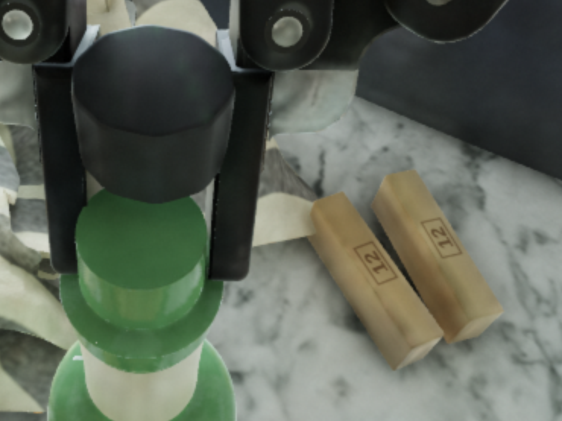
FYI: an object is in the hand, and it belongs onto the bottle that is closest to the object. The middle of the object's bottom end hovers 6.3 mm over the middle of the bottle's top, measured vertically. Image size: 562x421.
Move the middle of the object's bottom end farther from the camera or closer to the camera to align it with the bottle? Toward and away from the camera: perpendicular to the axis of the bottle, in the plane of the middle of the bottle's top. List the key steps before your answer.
Leading end at (152, 145), bottle at (141, 230)
Gap along the axis ≈ 6.3 mm
Pushed straight on, it lands at (152, 171)
Its miss has a component of 59.2 px farther from the camera
Scale that way ≈ 5.23 px/mm
Offset = 59.2 / 5.23 = 11.3 mm
Final answer: closer
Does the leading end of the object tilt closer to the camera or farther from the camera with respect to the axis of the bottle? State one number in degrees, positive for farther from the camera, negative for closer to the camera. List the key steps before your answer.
If it were straight, the object would be seen about 40° from end-on
It's seen about 41° from end-on
Its top leans 41 - 40 = 1° farther from the camera, so its leading end points closer to the camera
Final answer: -1
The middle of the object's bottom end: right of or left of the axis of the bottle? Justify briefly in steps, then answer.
Leading end at (152, 145), bottle at (141, 230)
Gap along the axis ≈ 6.3 mm
Pushed straight on, it lands at (152, 171)
Its miss has a component of 10.2 px right
Scale that way ≈ 6.39 px/mm
Offset = 10.2 / 6.39 = 1.6 mm
Final answer: right
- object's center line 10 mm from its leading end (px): (153, 99)
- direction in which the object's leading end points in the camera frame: [-0.02, 0.61, 0.79]
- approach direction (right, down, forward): [-0.02, 0.60, 0.80]
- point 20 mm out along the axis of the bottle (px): (141, 145)
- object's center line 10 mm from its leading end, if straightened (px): (154, 100)
